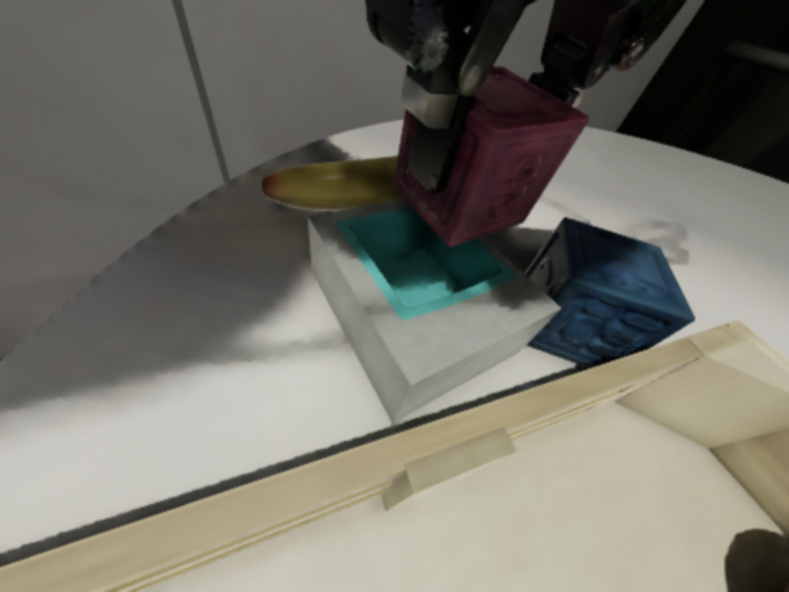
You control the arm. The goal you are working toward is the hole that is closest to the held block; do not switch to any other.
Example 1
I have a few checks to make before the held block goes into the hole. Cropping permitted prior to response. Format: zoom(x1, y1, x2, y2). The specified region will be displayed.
zoom(280, 20, 600, 340)
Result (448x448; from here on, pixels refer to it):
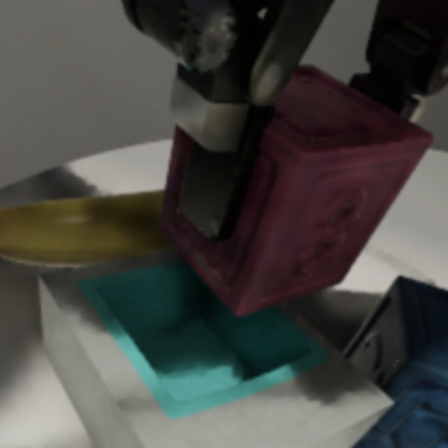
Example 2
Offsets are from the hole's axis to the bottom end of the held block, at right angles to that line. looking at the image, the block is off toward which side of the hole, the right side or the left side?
the right side
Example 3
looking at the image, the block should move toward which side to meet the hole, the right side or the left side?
the left side
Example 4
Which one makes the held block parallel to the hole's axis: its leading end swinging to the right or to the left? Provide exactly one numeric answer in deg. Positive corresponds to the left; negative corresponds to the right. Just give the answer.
-0.9
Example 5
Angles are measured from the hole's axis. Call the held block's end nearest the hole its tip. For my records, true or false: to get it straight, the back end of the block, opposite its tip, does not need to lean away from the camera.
False
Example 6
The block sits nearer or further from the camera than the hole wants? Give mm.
Further, 32.8 mm.
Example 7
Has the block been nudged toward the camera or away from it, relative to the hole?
Away from it
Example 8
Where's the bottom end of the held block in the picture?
(248,257)
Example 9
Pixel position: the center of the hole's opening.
(203,320)
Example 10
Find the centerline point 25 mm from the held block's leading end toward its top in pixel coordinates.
(272,196)
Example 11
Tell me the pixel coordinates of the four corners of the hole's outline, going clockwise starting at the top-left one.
(93,286), (219,261), (316,354), (178,406)
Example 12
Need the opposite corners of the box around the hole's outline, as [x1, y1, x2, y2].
[93, 261, 316, 406]
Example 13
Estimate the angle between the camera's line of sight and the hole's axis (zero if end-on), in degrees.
51.8
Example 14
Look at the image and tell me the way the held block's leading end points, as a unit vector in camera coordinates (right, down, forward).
[-0.16, 0.59, 0.79]
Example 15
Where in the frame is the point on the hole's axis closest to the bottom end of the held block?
(209,298)
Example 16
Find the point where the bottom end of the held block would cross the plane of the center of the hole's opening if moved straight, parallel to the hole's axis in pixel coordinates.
(240,278)
